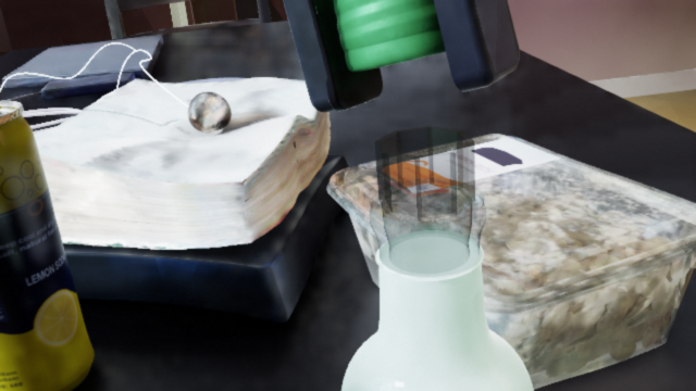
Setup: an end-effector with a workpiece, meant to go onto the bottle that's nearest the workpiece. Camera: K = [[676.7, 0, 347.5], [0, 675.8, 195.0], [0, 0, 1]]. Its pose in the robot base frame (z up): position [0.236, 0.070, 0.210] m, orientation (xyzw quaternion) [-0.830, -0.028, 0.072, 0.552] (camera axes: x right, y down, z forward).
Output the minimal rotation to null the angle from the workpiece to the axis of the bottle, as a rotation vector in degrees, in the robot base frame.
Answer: [9, 9, 0]
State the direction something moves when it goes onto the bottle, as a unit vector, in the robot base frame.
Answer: [0.00, 0.00, -1.00]
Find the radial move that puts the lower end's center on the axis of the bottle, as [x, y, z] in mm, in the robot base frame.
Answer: [2.1, -1.6, 0.0]
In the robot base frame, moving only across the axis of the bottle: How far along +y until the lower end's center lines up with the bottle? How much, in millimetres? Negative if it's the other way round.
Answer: -2
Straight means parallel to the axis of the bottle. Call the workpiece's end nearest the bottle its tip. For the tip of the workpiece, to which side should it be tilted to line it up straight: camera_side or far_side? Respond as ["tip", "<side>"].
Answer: ["tip", "far_side"]
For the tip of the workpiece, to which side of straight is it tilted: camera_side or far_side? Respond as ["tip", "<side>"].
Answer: ["tip", "camera_side"]
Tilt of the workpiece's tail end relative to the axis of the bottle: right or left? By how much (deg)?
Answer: 9° left
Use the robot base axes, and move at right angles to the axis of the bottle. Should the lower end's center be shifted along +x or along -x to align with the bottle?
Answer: +x
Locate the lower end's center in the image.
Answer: x=409, y=59
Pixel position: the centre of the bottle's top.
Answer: x=423, y=141
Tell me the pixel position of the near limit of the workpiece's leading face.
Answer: x=407, y=62
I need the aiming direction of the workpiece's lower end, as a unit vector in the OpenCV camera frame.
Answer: [0.22, 0.95, 0.21]
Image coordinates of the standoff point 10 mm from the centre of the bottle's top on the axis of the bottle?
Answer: x=421, y=95
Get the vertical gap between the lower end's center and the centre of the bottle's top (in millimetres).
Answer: 17
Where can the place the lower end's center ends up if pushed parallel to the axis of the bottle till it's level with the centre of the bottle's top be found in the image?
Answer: x=413, y=139
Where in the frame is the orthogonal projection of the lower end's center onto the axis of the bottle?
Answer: x=419, y=60
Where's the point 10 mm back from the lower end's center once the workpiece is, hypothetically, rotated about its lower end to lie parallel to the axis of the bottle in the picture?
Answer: x=406, y=9
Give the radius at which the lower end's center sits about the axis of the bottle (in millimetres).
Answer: 3
